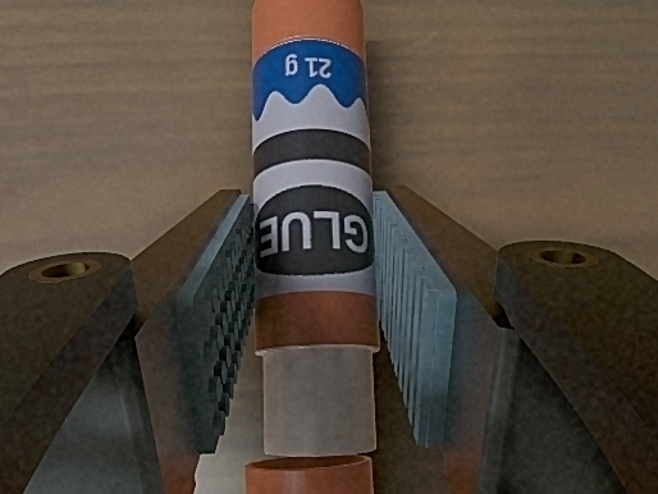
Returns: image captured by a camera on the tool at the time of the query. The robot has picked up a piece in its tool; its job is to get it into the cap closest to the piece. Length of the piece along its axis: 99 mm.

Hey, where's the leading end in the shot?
(320, 449)
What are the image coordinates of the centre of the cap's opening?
(308, 461)
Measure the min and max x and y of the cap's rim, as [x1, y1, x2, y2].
[251, 454, 364, 469]
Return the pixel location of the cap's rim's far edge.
(308, 455)
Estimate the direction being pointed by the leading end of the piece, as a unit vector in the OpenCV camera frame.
[0.03, 0.99, -0.15]
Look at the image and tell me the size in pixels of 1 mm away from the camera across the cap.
0.5
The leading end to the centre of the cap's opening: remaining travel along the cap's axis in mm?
2.3 mm
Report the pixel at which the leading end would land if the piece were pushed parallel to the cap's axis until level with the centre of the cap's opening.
(321, 461)
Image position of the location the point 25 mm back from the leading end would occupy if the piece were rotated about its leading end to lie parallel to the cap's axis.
(314, 329)
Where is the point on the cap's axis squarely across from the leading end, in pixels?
(307, 450)
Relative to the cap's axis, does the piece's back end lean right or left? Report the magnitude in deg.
1 degree right
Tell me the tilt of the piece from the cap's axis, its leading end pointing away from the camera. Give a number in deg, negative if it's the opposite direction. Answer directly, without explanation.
1
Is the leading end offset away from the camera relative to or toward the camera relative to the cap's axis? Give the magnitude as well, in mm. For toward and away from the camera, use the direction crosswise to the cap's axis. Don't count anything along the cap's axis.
Can't tell exactly from this view: probably between 5.0 mm toward and 6.0 mm away. I'd look again from closer, or from another side.
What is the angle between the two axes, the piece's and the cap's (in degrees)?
2
